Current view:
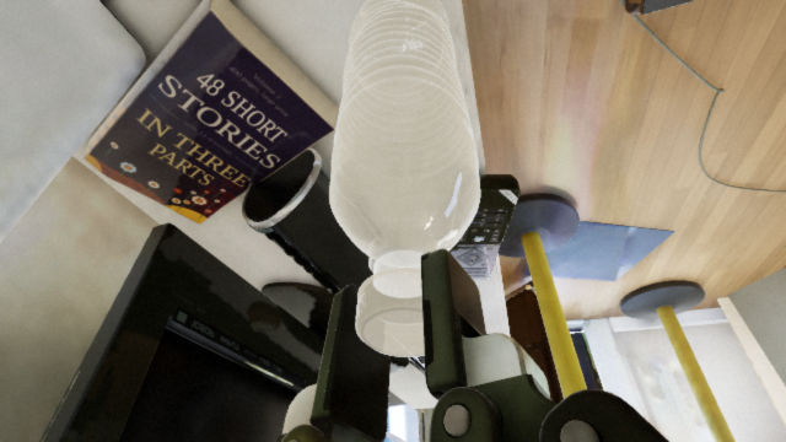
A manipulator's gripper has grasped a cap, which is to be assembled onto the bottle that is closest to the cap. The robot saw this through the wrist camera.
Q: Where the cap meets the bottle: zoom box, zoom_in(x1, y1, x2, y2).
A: zoom_in(290, 150, 510, 370)
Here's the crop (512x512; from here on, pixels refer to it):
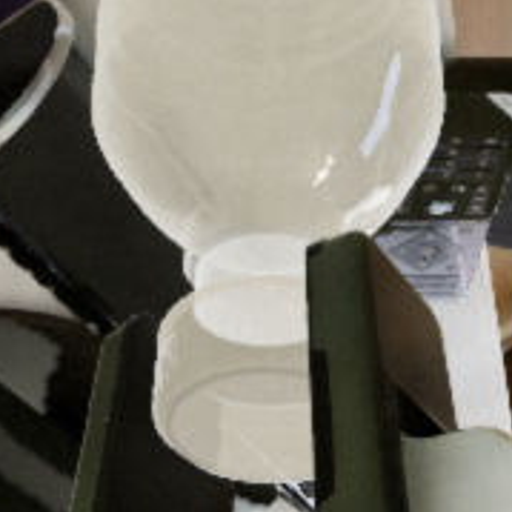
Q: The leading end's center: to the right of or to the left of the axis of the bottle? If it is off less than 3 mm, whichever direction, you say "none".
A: none
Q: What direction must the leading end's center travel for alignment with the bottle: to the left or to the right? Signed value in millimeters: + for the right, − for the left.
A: -0.2
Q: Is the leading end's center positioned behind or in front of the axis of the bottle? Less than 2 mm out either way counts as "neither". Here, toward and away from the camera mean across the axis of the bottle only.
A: In front
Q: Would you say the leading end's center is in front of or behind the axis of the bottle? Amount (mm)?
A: In front, 14.2 mm
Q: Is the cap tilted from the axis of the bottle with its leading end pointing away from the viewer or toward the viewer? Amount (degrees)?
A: Away, 9°
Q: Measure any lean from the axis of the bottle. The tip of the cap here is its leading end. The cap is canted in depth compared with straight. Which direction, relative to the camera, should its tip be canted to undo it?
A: Toward the camera
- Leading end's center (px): (269, 347)
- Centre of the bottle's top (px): (267, 311)
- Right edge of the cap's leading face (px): (381, 349)
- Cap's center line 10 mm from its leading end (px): (268, 418)
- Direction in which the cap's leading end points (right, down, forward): [0.04, -0.66, 0.75]
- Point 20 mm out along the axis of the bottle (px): (268, 445)
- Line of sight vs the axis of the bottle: 61°
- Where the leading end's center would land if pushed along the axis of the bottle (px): (268, 259)
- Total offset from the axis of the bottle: 14.2 mm
